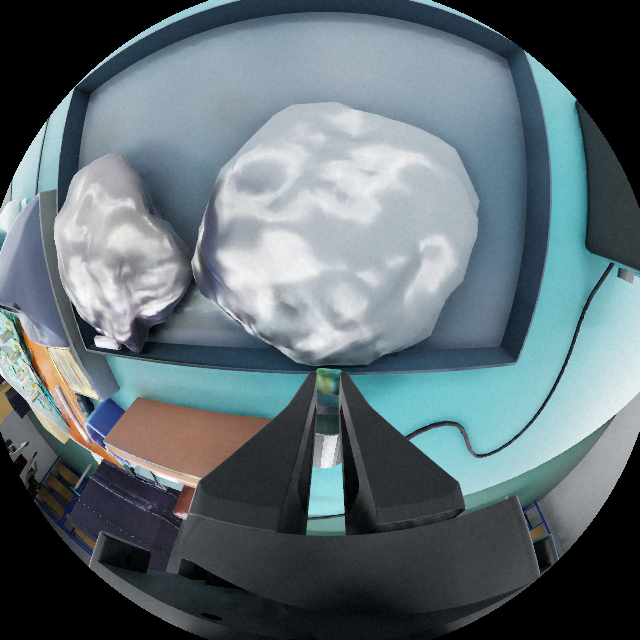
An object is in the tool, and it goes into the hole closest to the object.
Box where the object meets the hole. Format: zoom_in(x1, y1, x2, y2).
zoom_in(280, 340, 380, 440)
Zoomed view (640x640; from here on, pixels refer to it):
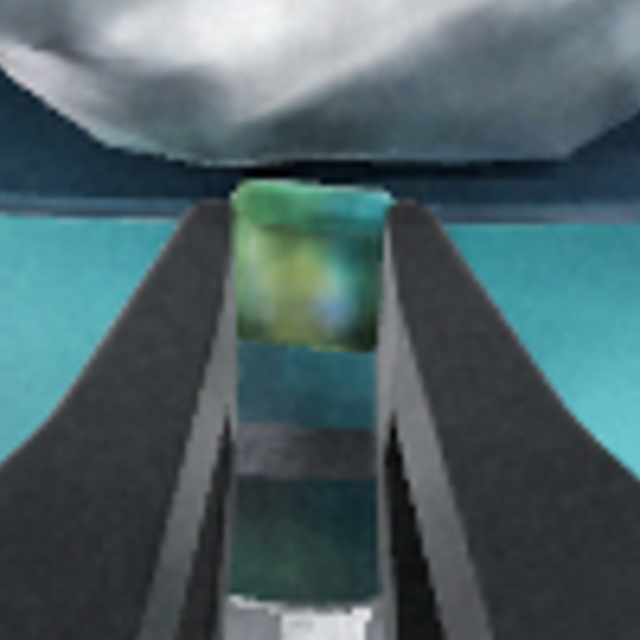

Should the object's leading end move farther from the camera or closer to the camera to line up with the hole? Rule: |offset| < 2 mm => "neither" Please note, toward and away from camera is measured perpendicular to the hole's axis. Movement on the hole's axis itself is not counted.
neither

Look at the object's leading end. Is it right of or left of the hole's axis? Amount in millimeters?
0.5 mm left

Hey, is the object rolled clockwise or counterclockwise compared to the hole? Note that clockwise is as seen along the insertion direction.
Clockwise

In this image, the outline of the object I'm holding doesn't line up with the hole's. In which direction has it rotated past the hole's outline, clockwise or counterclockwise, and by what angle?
Clockwise, 6°.

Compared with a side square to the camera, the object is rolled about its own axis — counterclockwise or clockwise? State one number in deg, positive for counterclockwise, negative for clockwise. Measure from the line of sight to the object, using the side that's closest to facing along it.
-3

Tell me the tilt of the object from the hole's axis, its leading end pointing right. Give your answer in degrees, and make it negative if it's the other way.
+1

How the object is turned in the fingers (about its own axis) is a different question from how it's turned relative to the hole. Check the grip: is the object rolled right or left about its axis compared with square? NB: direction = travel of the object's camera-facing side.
Left

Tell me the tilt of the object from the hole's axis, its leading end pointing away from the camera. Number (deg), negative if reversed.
0

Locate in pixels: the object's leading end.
(305, 337)

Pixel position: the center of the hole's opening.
(299, 451)

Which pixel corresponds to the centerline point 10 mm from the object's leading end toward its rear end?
(312, 235)

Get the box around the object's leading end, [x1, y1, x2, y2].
[226, 313, 383, 362]

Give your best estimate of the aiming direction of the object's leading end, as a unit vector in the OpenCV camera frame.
[-0.04, 0.91, 0.41]

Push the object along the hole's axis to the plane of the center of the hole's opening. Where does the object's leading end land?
(292, 458)

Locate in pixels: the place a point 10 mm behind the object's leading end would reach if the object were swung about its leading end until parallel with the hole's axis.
(315, 234)
